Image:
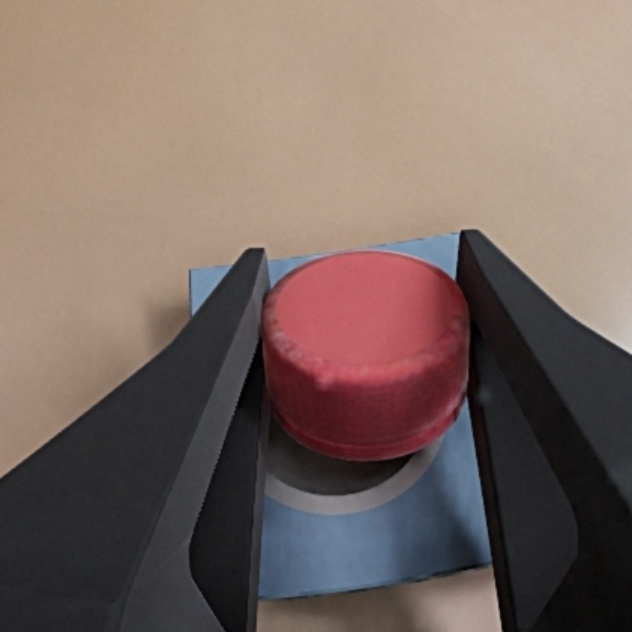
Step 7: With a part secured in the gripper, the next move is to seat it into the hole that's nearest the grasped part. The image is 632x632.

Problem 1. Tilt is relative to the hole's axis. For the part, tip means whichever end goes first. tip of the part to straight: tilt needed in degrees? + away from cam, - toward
+26°
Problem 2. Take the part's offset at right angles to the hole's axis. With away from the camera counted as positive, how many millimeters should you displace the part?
1.2 mm
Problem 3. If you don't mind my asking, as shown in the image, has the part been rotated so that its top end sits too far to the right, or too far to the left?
Its top end sits 3° too far to the right.
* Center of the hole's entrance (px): (333, 405)
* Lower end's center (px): (367, 386)
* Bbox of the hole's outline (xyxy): [239, 322, 427, 495]
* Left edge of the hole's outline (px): (239, 415)
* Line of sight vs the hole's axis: 17°
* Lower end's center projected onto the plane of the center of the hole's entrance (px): (368, 407)
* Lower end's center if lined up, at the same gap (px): (328, 385)
